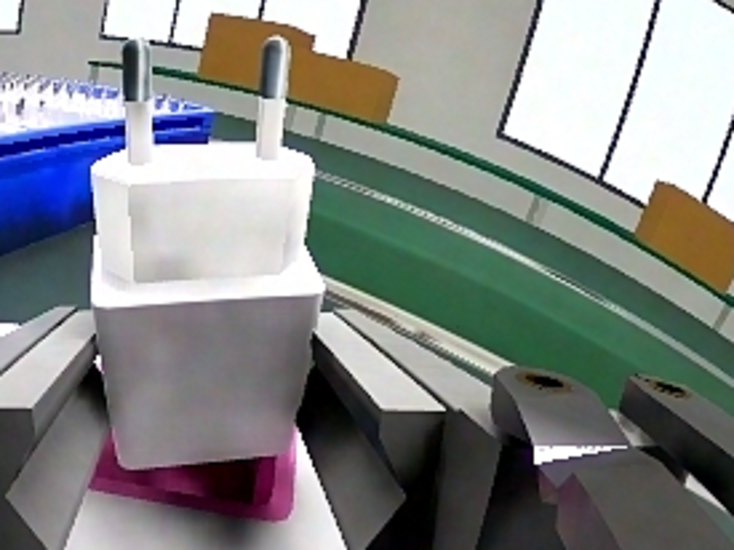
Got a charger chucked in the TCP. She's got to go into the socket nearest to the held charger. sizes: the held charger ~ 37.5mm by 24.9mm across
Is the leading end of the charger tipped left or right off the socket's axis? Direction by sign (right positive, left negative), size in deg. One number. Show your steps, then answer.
Leading end at [200, 419]
50 mm back along its center line: [203, 217]
If it were straight, that would be at [228, 242]
The difference has a component of 28.7 px left
At about 6.4 px/mm, that's 28.7 / 6.4 = 4.5 mm
Its tail end leans asin(4.5 / 50) = 5° that way, so its leading end points right
Answer: 5

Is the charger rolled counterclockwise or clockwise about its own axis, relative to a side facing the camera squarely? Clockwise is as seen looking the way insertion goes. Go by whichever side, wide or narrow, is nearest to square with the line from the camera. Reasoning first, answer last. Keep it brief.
Across its leading end, its midline runs from [116, 427] to [282, 412]
Square to the camera, that would run from [117, 418] to [284, 420]
So it's rolled about 8° counterclockwise
Answer: Counterclockwise

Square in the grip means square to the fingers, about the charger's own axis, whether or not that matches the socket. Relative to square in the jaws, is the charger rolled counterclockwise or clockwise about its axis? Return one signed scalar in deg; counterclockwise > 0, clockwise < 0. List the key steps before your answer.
Across its leading end, its midline runs from [116, 427] to [282, 412]
Square in the fingers, that would run from [117, 418] to [284, 420]
So it's rolled about 8° counterclockwise
Answer: 8

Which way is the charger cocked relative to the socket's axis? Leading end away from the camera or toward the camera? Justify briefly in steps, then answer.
Leading end at [200, 419]
50 mm back along its center line: [203, 217]
If it were straight, that would be at [228, 242]
The difference has a component of 25.3 px away from the camera
At about 3.79 px/mm, that's 25.3 / 3.79 = 6.7 mm
Its tail end leans asin(6.7 / 50) = 8° that way, so its leading end points toward the camera
Answer: Toward

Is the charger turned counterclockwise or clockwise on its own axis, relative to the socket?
Counterclockwise

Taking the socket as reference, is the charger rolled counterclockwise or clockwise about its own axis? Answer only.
Counterclockwise
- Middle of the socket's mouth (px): [187, 434]
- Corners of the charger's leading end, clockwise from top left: [115, 387], [270, 374], [295, 455], [118, 473]
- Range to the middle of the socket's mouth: 12.7 cm
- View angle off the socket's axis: 31°
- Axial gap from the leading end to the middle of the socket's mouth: 6.2 mm
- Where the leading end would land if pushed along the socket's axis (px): [198, 433]
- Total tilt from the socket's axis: 9°
